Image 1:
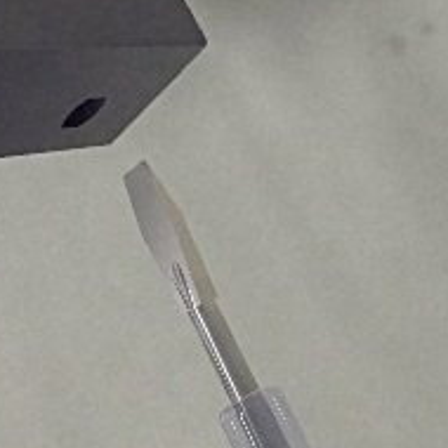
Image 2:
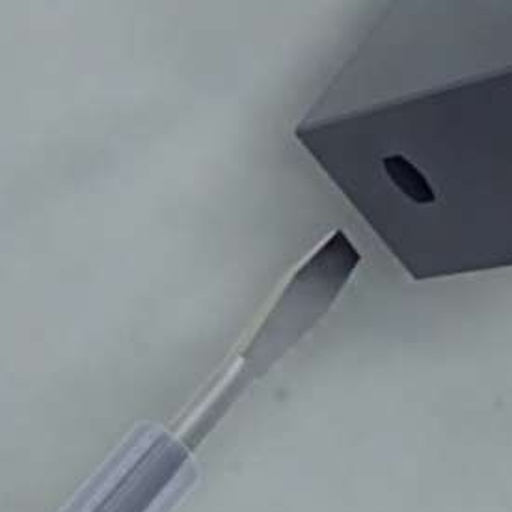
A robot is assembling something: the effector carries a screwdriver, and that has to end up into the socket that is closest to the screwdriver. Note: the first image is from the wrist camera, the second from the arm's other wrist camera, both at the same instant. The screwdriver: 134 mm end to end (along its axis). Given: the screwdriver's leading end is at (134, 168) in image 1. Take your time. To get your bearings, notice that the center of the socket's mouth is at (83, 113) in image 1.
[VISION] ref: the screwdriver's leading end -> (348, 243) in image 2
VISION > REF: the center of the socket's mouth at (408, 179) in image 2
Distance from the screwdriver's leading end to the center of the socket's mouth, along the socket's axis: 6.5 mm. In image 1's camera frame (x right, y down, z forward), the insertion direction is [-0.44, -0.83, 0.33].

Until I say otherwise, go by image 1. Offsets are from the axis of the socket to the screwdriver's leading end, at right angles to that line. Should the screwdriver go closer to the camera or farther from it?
Closer
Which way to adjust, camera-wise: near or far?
Near.
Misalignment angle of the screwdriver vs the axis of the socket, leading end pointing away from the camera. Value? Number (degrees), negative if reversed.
-5
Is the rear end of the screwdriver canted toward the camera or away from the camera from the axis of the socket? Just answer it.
away
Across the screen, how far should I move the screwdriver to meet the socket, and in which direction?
1.9 mm to the left
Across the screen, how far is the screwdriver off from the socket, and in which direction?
1.9 mm to the right
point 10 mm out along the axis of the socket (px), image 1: (128, 205)
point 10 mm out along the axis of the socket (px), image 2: (344, 269)
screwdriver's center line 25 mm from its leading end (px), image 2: (153, 469)
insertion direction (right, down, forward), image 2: [0.53, -0.76, 0.37]
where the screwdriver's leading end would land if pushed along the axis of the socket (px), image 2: (389, 185)
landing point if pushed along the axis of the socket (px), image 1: (104, 110)
